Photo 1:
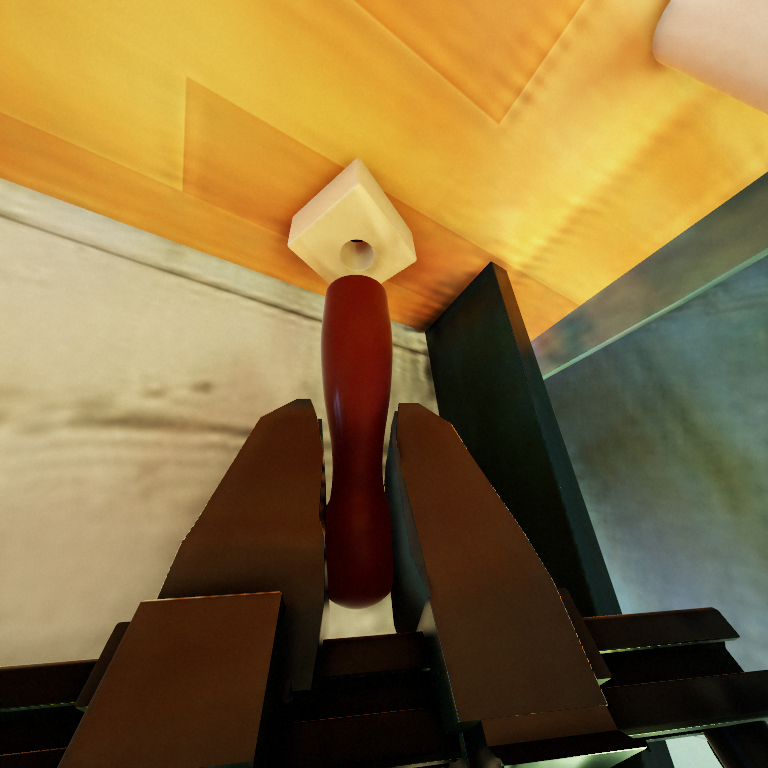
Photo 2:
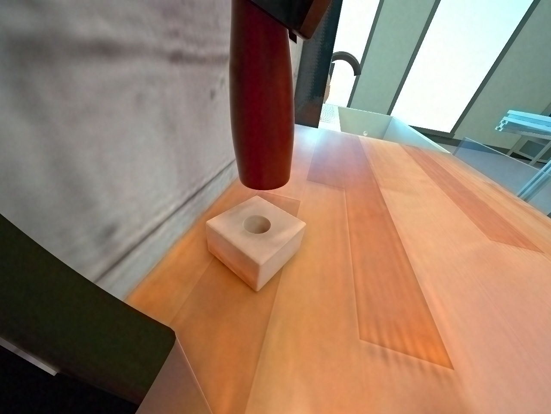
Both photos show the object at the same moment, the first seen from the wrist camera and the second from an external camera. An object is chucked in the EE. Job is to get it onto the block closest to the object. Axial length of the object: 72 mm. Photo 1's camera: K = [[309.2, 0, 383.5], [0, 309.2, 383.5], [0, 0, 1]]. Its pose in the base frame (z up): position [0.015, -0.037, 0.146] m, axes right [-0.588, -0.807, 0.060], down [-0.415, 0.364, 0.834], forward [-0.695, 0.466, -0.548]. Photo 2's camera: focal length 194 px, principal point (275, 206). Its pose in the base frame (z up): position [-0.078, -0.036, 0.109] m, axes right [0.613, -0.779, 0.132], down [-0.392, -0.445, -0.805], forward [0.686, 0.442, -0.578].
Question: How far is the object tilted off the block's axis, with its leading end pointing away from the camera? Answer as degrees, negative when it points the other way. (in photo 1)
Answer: -8
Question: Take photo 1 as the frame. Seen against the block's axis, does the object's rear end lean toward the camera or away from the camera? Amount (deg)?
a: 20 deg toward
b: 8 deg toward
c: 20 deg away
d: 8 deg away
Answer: d
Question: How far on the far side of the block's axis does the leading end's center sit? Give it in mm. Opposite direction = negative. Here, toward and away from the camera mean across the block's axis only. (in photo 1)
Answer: -0.5
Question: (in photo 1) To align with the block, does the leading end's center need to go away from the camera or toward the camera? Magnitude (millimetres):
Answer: Away, 0.5 mm
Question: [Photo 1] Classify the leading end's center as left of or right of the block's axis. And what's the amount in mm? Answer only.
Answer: Right, 0.5 mm
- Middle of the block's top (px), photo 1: (354, 253)
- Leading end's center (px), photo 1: (356, 296)
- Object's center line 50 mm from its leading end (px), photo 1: (357, 481)
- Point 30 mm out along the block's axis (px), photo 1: (355, 322)
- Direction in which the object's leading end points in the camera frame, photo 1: [-0.04, -0.90, 0.43]
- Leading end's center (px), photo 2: (264, 177)
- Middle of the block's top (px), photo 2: (258, 222)
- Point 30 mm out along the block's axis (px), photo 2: (266, 150)
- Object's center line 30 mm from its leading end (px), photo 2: (260, 71)
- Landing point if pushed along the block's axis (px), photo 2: (259, 223)
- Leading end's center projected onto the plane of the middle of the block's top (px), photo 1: (355, 252)
